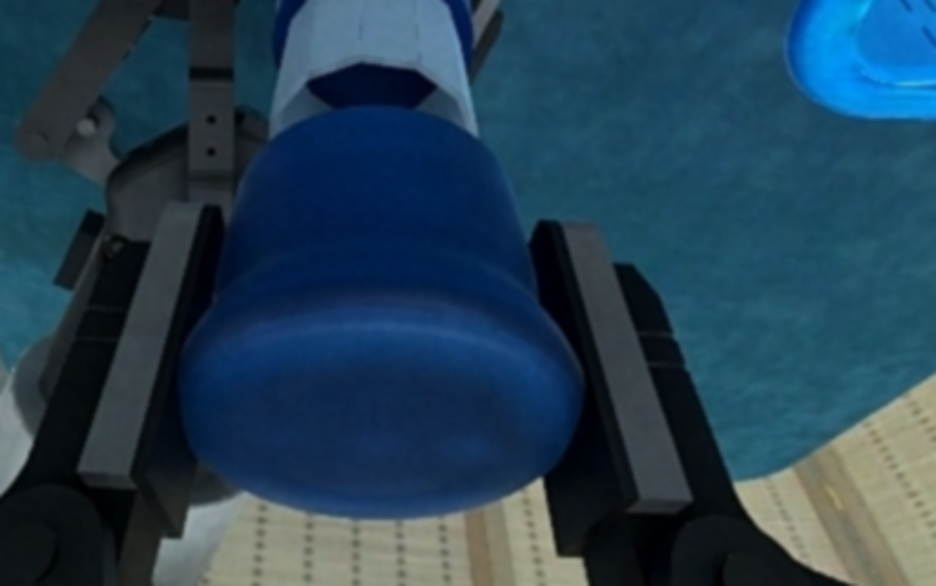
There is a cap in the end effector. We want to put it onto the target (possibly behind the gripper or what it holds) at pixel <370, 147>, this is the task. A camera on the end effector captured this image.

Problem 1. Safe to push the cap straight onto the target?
Yes. It's lined up and straight, so push it straight on.
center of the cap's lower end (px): (373, 221)
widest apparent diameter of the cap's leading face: 279 px
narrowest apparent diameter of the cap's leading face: 202 px
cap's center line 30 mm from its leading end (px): (374, 384)
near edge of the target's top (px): (371, 53)
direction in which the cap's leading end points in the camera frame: [0.03, -0.65, 0.76]
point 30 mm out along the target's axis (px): (369, 270)
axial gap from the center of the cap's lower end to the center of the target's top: 19 mm
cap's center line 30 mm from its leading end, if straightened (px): (371, 387)
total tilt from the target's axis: 2°
